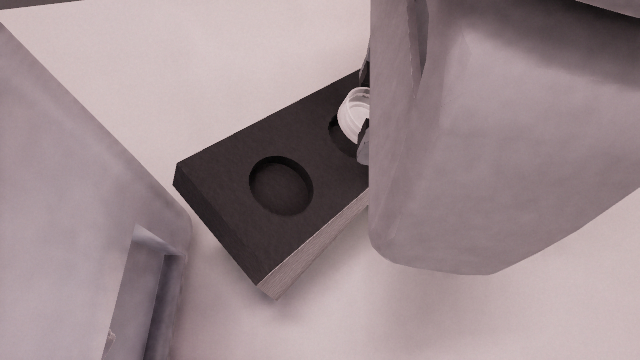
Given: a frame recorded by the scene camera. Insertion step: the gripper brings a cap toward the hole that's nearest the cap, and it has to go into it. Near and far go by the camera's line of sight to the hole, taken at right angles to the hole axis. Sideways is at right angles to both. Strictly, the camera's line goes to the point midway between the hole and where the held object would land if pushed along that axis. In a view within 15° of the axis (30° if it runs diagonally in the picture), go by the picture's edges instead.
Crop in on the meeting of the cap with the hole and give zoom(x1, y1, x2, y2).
zoom(290, 80, 390, 180)
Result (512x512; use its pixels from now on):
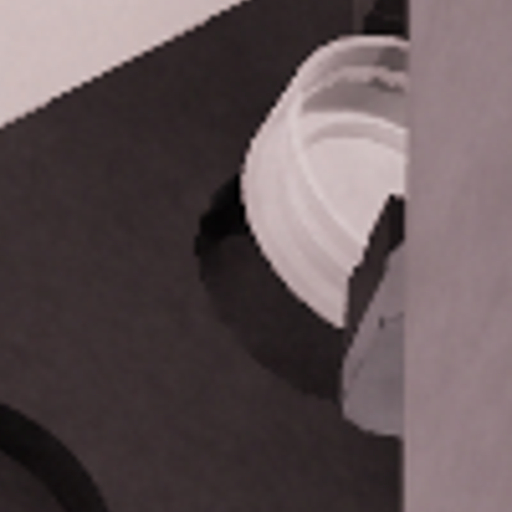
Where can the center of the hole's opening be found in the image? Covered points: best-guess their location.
[328, 282]
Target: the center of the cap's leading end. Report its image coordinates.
[371, 228]
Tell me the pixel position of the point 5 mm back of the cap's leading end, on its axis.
[395, 200]
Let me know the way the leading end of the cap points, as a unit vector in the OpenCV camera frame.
[-0.41, 0.46, 0.79]
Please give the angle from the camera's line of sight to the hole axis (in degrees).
46.5 degrees
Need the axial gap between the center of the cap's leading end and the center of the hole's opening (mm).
12.7 mm
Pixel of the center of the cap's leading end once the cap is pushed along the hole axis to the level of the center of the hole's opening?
[316, 294]
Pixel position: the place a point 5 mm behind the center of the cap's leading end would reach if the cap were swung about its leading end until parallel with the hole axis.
[394, 199]
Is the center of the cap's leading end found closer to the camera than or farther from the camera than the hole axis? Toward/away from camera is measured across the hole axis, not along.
closer
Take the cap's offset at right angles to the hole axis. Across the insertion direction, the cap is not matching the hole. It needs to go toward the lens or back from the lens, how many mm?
Back from the lens, 2.7 mm.
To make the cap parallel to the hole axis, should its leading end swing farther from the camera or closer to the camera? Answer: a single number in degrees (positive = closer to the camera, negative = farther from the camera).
0.0
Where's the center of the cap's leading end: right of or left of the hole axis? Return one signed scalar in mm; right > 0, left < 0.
-0.2
